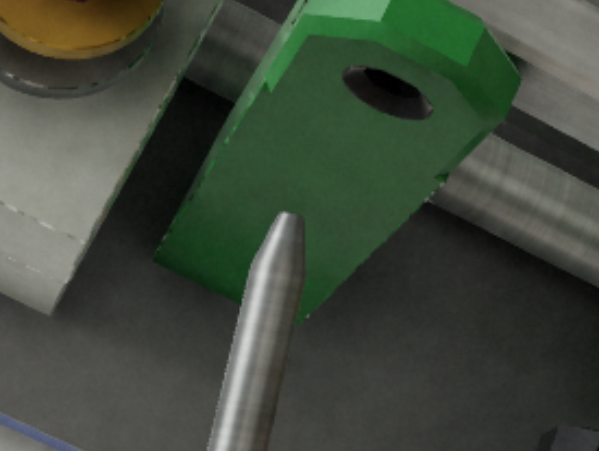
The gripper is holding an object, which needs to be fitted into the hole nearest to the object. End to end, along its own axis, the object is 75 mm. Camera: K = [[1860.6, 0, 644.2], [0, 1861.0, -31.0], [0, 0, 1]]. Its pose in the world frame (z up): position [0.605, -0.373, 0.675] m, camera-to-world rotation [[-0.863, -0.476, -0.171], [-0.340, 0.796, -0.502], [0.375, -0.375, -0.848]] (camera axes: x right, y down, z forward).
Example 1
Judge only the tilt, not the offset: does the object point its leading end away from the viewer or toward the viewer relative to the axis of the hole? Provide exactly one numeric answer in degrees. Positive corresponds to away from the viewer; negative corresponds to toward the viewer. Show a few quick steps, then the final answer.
If it were straight, the object would be seen about 71° from end-on
It's seen about 78° from end-on
Its back end leans 78 - 71 = 7° away from the viewer, so its leading end points toward the viewer
Answer: -7
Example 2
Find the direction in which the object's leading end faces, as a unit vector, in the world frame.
[0.24, -0.97, 0.09]
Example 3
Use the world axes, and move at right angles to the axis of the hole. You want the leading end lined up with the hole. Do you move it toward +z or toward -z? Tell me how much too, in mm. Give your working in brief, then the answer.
Move to the right ≈ 3.3 mm, along [-1.00, 0.00, 0.08]
Move away from the viewer ≈ -8.9 mm, along [-0.08, 0.00, -1.00]
z: 3.3 × 0.08 + -8.9 × -1.0 = 9.2 mm
Answer: +z, 9.2 mm
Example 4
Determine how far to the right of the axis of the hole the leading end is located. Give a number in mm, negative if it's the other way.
-3.3
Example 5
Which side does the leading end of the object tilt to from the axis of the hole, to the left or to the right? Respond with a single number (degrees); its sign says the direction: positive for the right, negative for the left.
-14
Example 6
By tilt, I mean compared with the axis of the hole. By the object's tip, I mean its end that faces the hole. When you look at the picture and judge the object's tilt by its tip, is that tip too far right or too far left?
The tip is too far left.
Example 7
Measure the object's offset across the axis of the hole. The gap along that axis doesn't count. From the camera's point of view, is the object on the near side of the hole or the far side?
The far side.
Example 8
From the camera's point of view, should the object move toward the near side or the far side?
Toward the near side.
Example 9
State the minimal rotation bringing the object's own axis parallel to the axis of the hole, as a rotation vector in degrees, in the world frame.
[5, 0, -14]
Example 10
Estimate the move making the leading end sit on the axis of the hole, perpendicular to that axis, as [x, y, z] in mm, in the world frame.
[-2.6, 0.0, 9.2]
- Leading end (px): (291, 216)
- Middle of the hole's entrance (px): (387, 93)
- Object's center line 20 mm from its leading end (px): (248, 402)
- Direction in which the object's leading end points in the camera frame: [0.15, -0.92, 0.37]
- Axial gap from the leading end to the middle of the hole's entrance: 13.9 mm
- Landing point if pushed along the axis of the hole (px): (345, 108)
